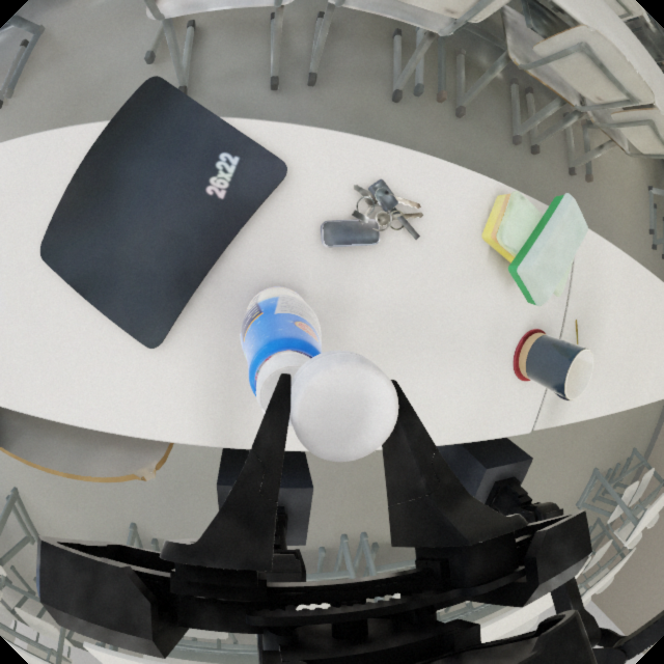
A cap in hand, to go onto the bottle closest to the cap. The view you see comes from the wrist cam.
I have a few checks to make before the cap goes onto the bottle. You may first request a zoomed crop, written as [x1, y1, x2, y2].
[230, 240, 470, 480]
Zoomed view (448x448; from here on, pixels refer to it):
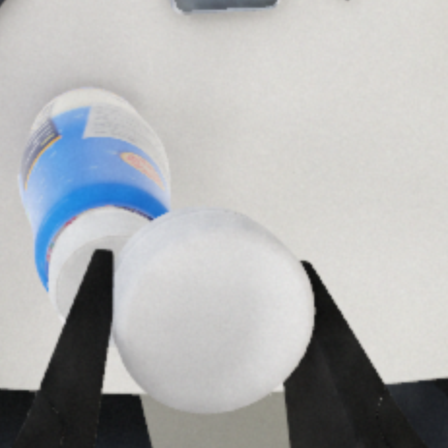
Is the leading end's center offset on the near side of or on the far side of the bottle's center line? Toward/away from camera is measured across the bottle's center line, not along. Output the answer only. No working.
Near side
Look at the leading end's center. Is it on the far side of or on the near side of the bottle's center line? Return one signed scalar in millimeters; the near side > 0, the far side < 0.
2.5
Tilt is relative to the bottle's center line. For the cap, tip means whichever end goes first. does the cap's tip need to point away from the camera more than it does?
no
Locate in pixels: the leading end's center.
(198, 294)
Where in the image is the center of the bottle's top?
(116, 292)
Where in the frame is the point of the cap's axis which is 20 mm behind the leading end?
(221, 328)
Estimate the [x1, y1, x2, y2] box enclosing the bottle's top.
[51, 232, 179, 347]
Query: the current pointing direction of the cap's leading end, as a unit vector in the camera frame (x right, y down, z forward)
[-0.20, -0.12, 0.97]
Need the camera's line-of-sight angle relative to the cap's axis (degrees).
23°
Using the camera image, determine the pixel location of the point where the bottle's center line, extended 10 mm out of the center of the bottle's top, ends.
(119, 310)
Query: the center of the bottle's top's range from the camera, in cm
14.8 cm
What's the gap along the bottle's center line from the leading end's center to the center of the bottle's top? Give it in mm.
20.0 mm
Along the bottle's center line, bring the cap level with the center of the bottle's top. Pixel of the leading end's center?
(181, 261)
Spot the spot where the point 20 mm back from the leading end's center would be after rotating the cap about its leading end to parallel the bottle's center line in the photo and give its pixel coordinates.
(221, 337)
